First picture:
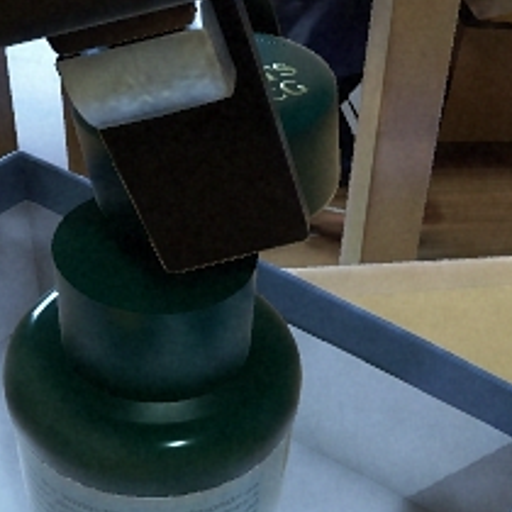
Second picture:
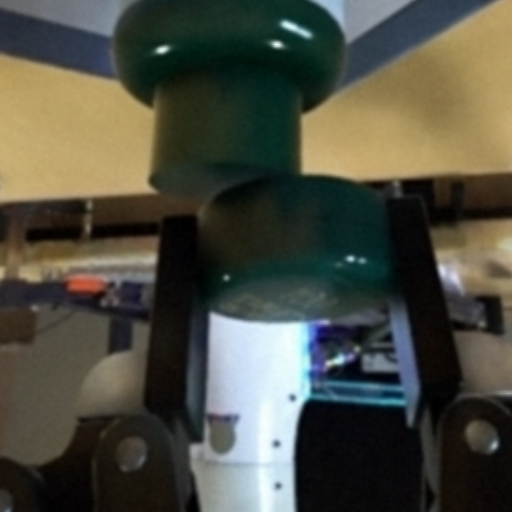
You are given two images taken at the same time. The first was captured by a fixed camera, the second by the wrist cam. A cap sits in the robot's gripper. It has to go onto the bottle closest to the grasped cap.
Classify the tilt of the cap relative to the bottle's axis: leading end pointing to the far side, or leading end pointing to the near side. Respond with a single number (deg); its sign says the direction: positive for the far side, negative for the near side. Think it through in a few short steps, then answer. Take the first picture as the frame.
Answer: Leading end at (220, 181)
10 mm back along its center line: (211, 125)
If it were straight, that would be at (222, 128)
The difference has a component of 2.6 px to the far side
At about 3.49 px/mm, that's 2.6 / 3.49 = 0.7 mm
Its tail end leans asin(0.7 / 10) = 4° that way, so its leading end points to the near side
Answer: -4

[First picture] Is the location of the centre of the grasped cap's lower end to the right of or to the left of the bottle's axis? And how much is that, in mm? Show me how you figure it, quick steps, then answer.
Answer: Leading end at (220, 181), bottle at (157, 246)
Gap along the axis ≈ 4.0 mm
Pushed straight on, it lands at (219, 201)
Its miss has a component of 60.1 px right
Scale that way ≈ 6.38 px/mm
Offset = 60.1 / 6.38 = 9.4 mm
Answer: 9.4 mm right

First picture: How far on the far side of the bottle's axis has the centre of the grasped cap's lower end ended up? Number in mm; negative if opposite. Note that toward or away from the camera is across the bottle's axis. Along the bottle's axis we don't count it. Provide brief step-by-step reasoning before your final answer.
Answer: The first picture: leading end at (220, 181), bottle at (157, 246)
The second picture: leading end at (291, 214), bottle at (225, 185)
Let g be the gap along the axis, d the offset away from the first picture's camera, and s the offset to the right in the first picture
s ≈ 9.4 mm
In the first picture it looks 10.9 mm out along the axis: 0.78 g + 0.63 d - 0.03 s = 10.9
In the second picture it looks 14.1 mm across the axis (right is positive): 0.99 d + 0.15 s = 14.1
Solving: g = 4.0 mm, d = 12.8 mm
Answer: 12.8

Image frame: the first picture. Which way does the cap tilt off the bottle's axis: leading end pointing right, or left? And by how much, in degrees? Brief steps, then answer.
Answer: Leading end at (220, 181)
10 mm back along its center line: (211, 125)
If it were straight, that would be at (222, 128)
The difference has a component of 11.4 px left
At about 6.55 px/mm, that's 11.4 / 6.55 = 1.7 mm
Its tail end leans asin(1.7 / 10) = 10° that way, so its leading end points right
Answer: 10 deg right
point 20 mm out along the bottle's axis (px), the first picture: (156, 134)
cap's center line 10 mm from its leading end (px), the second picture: (295, 260)
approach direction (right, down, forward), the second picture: [0.01, -0.92, 0.39]
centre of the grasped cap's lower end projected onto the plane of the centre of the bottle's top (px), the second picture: (291, 196)

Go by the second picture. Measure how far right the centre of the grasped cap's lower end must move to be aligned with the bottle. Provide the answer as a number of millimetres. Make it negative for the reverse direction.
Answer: -13.7

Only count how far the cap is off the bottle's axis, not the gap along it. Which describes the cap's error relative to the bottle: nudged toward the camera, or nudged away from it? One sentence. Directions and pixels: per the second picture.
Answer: It's nudged away from the camera.

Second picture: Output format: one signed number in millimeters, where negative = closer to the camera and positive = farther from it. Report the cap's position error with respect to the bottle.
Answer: 8.1
